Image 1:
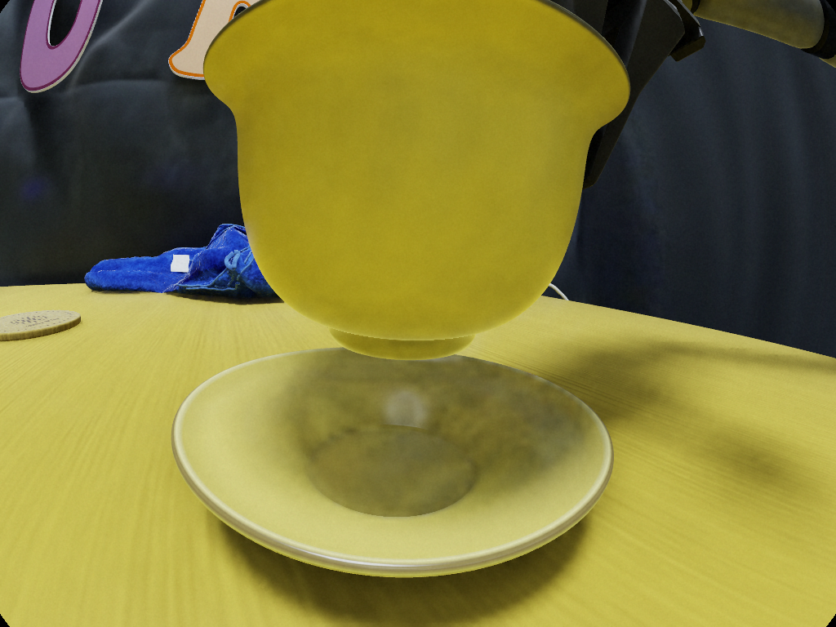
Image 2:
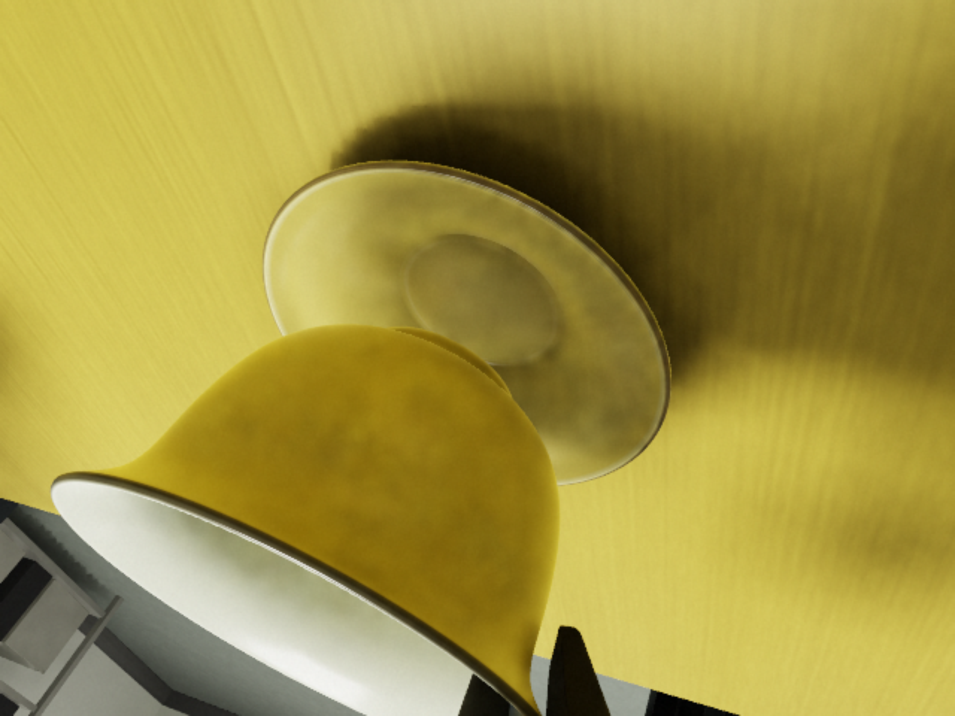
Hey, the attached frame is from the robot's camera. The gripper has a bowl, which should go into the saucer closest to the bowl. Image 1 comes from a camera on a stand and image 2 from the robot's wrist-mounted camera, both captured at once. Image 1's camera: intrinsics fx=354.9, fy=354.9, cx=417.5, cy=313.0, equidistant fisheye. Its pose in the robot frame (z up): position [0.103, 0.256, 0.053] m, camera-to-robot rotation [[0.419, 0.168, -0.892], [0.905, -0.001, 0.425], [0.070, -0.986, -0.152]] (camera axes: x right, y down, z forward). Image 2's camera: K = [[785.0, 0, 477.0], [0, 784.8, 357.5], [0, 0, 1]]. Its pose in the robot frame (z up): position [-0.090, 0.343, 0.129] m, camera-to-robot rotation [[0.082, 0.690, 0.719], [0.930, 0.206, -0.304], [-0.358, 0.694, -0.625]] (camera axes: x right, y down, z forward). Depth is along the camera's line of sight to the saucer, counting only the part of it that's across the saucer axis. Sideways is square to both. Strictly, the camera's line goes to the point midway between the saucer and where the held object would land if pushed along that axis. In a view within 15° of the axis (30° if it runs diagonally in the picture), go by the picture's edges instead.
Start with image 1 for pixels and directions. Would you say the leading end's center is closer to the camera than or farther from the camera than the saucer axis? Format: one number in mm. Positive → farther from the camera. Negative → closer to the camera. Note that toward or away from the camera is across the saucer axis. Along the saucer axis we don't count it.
7.5

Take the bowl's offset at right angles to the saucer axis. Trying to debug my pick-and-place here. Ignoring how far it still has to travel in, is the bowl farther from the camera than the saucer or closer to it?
Farther

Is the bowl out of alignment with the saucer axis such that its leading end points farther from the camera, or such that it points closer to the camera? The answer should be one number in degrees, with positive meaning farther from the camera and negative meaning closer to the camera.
6

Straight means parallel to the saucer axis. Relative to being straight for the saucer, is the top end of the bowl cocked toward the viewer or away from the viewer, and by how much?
Toward the viewer, 6°
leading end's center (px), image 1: [401, 333]
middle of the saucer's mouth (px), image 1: [395, 400]
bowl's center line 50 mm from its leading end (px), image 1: [416, 117]
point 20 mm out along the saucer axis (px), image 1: [400, 312]
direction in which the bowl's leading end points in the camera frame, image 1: [-0.07, 0.96, 0.26]
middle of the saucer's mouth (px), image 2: [452, 353]
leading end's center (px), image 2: [438, 381]
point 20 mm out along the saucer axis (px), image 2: [416, 420]
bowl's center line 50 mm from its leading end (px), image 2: [316, 606]
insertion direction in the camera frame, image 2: [0.36, -0.69, 0.62]
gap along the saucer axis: 13.9 mm
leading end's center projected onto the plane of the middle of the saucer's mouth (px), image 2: [464, 335]
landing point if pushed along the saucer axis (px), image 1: [398, 388]

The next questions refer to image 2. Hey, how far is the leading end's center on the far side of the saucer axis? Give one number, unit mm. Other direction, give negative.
-7.5

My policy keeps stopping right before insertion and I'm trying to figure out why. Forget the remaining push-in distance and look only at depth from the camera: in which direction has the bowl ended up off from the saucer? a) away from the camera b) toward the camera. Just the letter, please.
b
